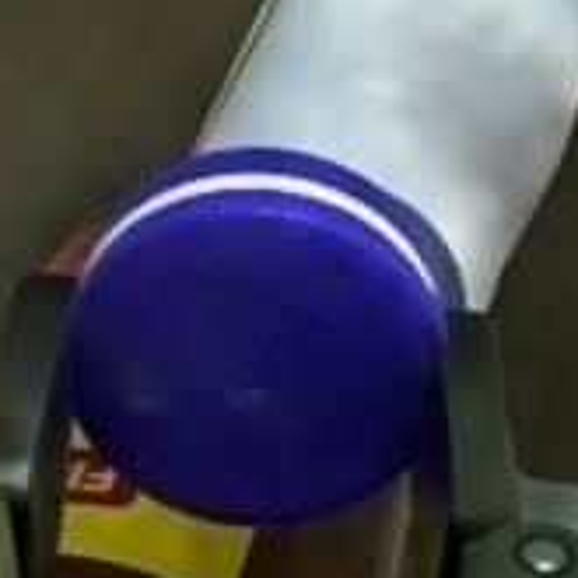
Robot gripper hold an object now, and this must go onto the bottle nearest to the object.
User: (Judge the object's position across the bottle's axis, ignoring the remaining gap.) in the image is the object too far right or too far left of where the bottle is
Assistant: too far left

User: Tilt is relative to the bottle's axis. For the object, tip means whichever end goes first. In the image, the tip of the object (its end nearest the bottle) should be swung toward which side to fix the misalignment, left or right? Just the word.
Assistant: right

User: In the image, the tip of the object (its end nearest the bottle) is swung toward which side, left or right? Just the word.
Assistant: left
